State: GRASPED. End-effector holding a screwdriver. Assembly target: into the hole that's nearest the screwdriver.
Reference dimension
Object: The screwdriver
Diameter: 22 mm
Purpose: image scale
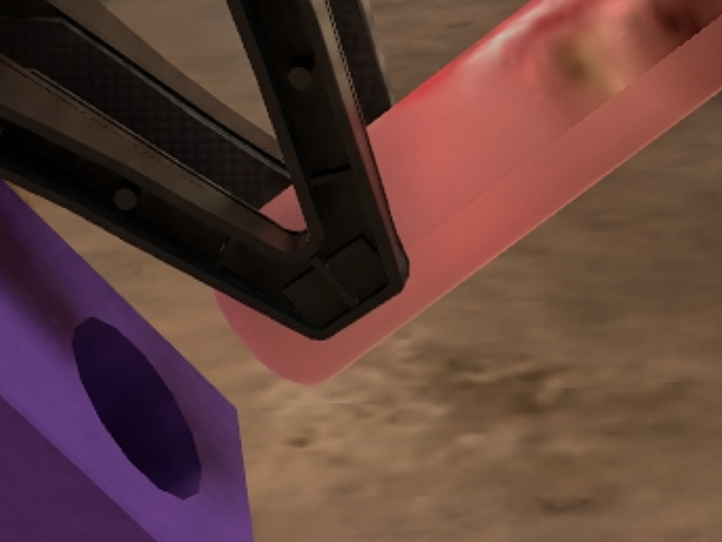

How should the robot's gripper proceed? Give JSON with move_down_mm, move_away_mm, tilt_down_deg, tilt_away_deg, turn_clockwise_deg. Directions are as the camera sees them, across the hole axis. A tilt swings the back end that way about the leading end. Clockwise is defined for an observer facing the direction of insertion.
{"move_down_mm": 0.7, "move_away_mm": -2.2, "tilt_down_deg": 4, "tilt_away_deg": 2, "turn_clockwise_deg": 0}
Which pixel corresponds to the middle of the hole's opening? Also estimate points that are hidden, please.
[137, 407]
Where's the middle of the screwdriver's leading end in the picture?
[256, 324]
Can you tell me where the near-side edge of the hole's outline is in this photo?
[105, 428]
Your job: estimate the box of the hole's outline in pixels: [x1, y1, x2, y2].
[71, 317, 201, 498]
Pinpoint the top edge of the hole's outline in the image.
[80, 317]
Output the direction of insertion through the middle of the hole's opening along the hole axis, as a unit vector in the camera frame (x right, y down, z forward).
[-0.78, 0.53, 0.34]
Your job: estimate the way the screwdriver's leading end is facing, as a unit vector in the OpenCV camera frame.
[-0.73, 0.58, 0.36]
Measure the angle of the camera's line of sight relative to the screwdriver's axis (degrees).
70
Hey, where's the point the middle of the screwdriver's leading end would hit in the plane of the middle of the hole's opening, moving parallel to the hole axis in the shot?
[139, 399]
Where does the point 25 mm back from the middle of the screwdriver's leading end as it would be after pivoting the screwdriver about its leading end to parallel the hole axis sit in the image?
[421, 218]
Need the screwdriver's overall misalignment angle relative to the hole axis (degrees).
5
